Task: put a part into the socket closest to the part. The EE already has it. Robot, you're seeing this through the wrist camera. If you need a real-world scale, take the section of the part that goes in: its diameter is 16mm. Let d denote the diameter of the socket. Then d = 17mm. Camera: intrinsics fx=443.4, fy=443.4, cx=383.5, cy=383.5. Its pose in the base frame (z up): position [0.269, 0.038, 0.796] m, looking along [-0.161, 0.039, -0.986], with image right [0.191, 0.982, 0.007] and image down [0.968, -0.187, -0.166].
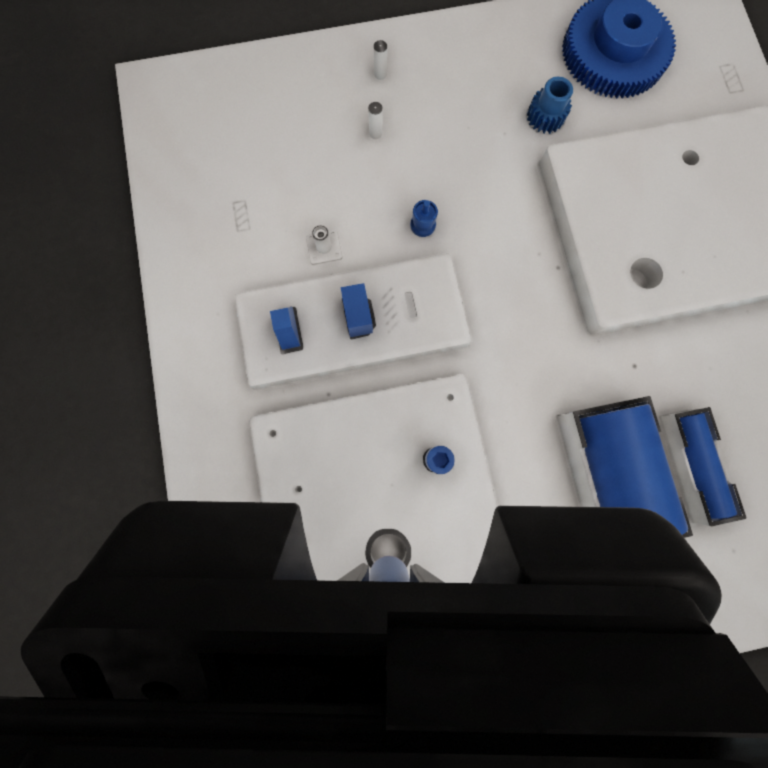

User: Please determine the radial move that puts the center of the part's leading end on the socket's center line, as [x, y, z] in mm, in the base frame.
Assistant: [-2.9, 0.9, 0.0]
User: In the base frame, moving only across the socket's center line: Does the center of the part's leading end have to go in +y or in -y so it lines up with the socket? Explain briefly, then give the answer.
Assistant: Move right ≈ 0.4 mm, along [0.19, 0.98, 0.00]
Move down in the image ≈ -3.1 mm, along [0.98, -0.19, 0.00]
y: 0.4 × 0.98 + -3.1 × -0.19 = 1.0 mm
=> +y
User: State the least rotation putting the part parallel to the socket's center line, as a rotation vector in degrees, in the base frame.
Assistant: [0, 1, 0]
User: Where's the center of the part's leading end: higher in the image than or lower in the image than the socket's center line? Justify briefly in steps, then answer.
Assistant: Leading end at [388, 576], socket at [388, 552]
Gap along the axis ≈ 30.5 mm
Pushed straight in, it lands at [387, 559]
Its miss has a component of 6.8 px down in the image
Scale that way ≈ 2.21 px/mm
Offset = 6.8 / 2.21 = 3.1 mm
=> lower
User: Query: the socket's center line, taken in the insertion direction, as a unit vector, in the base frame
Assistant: [0.00, 0.00, -1.00]
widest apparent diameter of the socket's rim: 38 px
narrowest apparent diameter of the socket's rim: 36 px
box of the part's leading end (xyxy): [369, 555, 408, 597]
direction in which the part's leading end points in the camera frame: [0.00, 0.19, 0.98]
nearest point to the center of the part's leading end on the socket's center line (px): [389, 568]
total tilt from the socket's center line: 1°
